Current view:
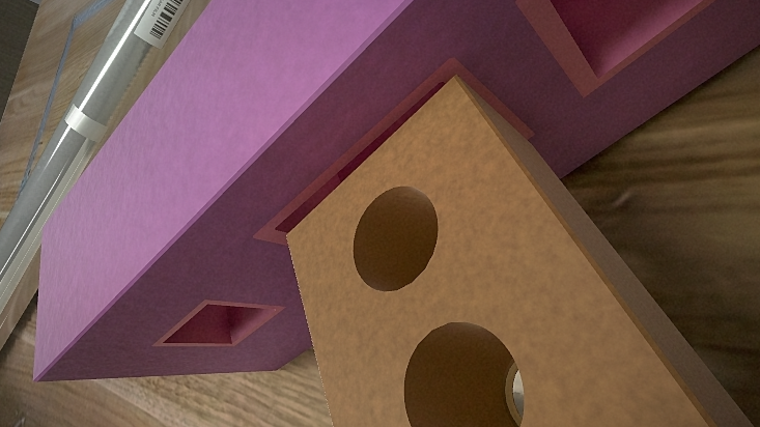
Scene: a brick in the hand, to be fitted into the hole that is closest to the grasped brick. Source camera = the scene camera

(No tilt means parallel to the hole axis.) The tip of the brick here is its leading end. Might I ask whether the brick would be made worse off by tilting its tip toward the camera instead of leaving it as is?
No

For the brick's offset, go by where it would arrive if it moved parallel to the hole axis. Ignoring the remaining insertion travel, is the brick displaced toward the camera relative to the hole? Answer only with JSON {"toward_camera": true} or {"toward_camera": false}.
{"toward_camera": true}

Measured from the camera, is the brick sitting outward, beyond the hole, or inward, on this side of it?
Inward

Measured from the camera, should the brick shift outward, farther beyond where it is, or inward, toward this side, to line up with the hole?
Outward

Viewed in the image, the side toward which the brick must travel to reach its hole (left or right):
Left
